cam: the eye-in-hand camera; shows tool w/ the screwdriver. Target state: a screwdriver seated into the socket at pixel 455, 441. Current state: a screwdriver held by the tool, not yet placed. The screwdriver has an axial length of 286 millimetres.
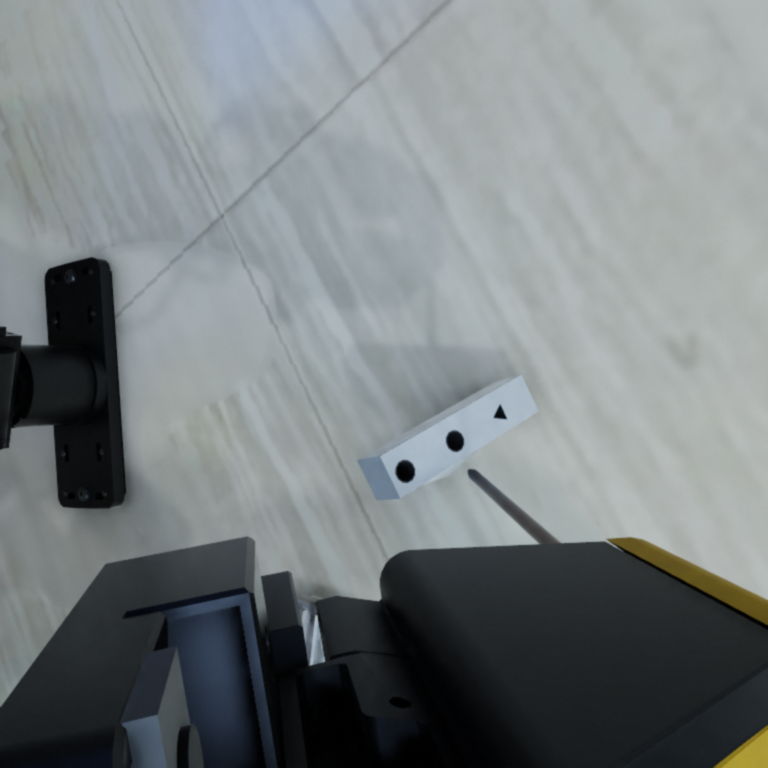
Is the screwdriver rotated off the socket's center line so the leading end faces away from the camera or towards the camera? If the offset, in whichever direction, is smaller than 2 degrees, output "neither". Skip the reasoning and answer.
away
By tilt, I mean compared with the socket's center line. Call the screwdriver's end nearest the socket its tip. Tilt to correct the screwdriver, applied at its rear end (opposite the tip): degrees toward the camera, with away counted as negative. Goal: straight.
-24°
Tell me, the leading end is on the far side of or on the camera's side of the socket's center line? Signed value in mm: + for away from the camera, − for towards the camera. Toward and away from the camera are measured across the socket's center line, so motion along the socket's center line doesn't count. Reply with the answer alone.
4.7
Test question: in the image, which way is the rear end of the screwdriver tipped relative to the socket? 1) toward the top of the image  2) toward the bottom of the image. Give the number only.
2
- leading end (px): (469, 470)
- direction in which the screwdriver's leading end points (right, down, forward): [-0.10, -0.07, 0.99]
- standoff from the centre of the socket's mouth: 0.4 mm
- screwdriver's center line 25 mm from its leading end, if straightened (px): (501, 466)
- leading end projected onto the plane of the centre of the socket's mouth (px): (468, 470)
